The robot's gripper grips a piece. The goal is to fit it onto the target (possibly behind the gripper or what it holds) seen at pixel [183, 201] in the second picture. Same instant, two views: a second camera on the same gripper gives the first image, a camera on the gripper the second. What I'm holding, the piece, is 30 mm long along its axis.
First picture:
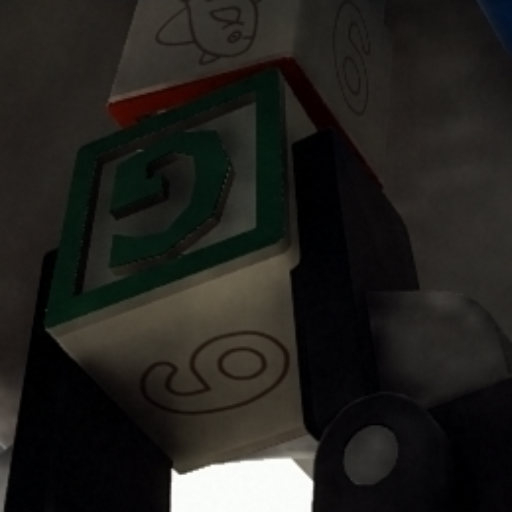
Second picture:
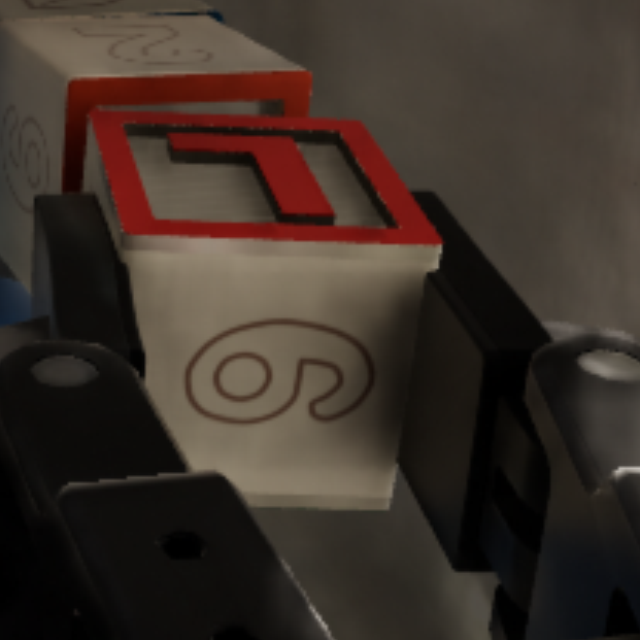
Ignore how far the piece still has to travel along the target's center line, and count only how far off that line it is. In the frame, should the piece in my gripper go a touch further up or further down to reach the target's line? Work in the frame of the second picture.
up

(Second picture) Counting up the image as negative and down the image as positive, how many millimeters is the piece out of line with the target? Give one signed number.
+1.9 mm

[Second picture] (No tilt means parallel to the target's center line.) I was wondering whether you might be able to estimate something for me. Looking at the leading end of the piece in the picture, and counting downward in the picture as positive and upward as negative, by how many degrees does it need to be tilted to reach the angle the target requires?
+6°

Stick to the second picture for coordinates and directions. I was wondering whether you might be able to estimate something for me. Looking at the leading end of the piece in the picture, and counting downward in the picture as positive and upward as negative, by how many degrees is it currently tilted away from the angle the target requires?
-6°

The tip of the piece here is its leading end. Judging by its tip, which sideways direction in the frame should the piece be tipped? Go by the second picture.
Left

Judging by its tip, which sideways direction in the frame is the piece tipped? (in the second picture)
Right

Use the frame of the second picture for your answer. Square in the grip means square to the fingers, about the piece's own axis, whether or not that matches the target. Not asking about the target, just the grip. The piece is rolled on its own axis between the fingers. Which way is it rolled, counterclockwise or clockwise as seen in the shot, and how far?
Clockwise, 3°

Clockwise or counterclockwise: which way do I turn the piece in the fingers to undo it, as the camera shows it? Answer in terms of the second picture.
counterclockwise
